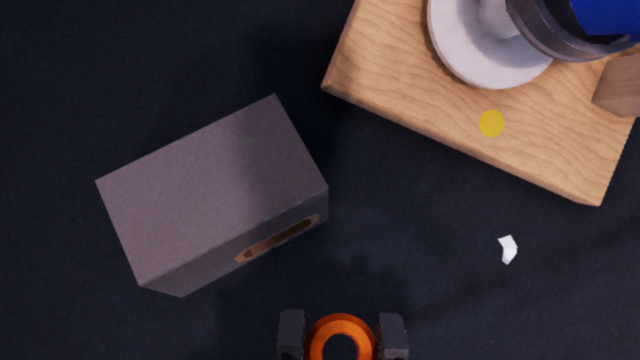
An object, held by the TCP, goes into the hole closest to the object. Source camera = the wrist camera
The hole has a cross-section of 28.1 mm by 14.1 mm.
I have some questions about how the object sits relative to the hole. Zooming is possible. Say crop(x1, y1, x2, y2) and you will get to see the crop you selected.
crop(230, 150, 440, 360)
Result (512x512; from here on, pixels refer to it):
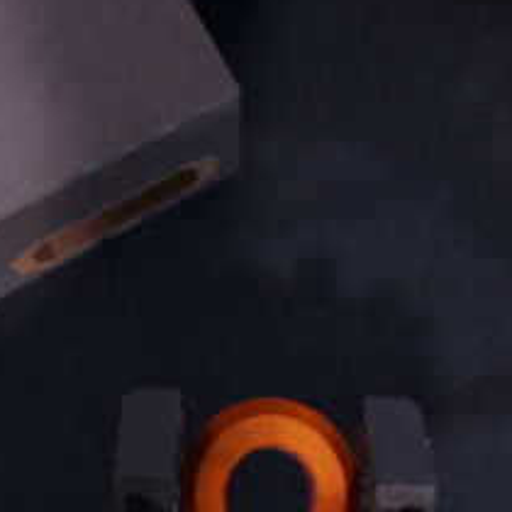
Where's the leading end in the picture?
(225, 410)
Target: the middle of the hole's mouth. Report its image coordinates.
(117, 216)
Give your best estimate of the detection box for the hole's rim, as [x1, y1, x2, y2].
[31, 166, 199, 264]
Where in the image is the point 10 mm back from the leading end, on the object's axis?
(258, 473)
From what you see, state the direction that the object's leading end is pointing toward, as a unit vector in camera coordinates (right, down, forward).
[-0.47, -0.84, 0.27]
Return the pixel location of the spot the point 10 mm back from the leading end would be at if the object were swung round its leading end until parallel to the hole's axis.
(258, 473)
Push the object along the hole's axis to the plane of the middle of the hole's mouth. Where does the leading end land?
(124, 216)
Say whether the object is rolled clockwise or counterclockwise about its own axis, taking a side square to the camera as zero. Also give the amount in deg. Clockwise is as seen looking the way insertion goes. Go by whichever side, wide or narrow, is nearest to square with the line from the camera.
2° clockwise
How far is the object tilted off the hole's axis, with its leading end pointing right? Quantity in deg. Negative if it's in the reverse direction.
0
